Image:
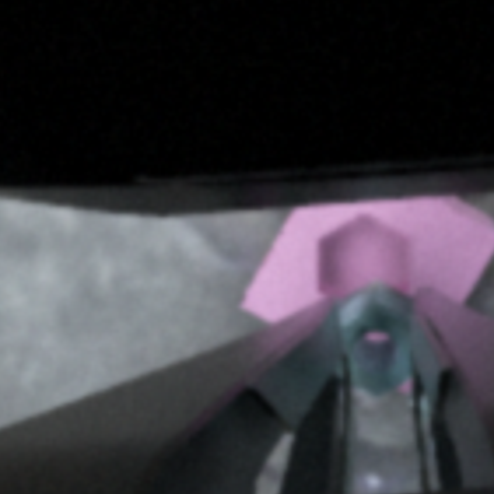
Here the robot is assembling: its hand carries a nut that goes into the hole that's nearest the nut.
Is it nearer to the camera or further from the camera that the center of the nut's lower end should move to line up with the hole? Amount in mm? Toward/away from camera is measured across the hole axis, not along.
nearer, 5.8 mm
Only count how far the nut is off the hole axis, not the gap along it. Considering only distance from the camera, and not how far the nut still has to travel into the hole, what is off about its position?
It is too far from the camera
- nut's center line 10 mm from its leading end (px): (376, 350)
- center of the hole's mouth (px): (363, 265)
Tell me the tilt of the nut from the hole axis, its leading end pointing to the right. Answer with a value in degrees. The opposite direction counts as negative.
0.6
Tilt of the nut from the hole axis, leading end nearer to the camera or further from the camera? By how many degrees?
nearer, 2.6°
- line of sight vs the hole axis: 20.9°
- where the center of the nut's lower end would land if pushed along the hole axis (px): (378, 291)
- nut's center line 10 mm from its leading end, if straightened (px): (376, 347)
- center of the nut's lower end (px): (377, 321)
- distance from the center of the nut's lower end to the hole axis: 6.7 mm
